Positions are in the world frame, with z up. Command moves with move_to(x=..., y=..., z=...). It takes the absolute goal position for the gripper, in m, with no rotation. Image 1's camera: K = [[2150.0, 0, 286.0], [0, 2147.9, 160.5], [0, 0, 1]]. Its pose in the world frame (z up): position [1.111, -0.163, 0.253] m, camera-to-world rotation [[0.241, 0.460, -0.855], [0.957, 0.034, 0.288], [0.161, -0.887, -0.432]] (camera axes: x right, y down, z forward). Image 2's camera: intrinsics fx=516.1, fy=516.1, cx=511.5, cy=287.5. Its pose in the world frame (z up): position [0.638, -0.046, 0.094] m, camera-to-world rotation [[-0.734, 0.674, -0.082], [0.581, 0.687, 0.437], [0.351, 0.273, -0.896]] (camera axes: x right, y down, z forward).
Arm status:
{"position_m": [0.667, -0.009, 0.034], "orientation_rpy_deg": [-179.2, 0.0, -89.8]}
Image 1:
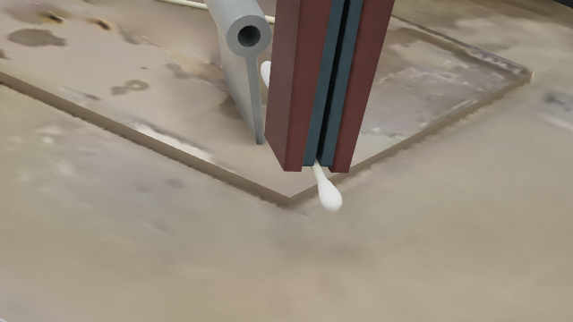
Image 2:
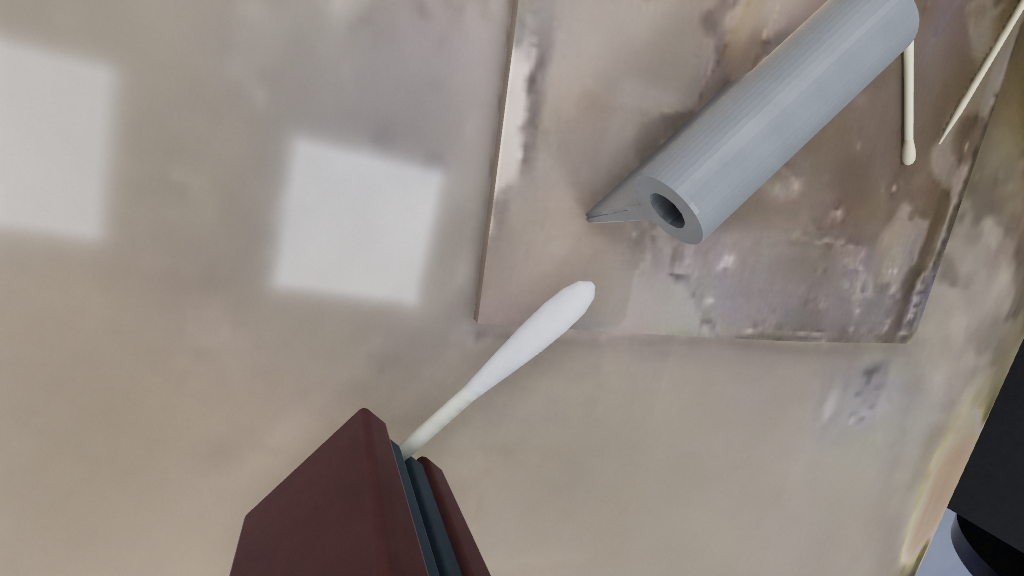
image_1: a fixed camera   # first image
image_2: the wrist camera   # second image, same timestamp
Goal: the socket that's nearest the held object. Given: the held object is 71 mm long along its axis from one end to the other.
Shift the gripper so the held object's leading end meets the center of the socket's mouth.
move_to(x=0.653, y=-0.010, z=0.036)
